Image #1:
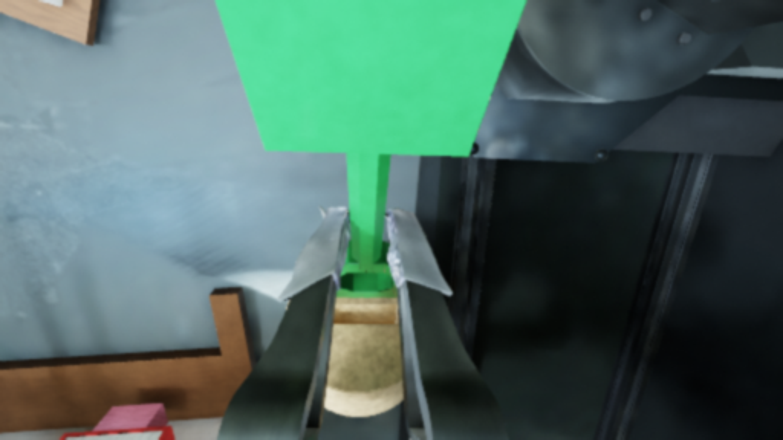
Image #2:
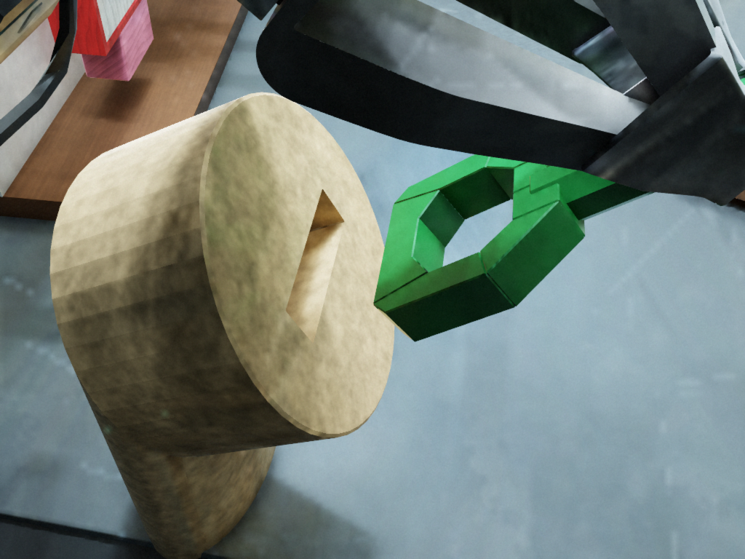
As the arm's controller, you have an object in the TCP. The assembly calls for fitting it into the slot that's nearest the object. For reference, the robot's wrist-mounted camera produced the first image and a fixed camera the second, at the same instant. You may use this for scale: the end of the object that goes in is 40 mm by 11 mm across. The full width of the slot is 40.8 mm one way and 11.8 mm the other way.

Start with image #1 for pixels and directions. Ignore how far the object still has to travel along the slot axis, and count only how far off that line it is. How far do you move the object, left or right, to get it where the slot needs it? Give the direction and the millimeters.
3 mm left

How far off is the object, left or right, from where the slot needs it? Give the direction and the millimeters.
3 mm right
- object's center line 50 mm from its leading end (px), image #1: [366, 244]

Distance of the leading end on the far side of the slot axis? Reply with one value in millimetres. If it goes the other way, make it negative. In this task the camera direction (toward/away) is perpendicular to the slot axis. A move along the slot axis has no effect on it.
5
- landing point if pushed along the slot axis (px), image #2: [326, 283]
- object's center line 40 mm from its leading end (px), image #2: [557, 197]
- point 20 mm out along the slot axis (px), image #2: [392, 241]
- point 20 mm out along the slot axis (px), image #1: [360, 295]
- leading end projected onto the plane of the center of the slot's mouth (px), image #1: [365, 305]

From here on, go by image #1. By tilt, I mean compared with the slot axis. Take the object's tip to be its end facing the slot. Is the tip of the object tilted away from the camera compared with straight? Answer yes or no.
yes
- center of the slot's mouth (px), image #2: [318, 261]
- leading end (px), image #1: [365, 287]
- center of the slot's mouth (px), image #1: [360, 314]
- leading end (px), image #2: [397, 265]

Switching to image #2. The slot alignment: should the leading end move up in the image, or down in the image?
up

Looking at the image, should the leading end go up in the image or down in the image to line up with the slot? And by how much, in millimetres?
up, 6 mm
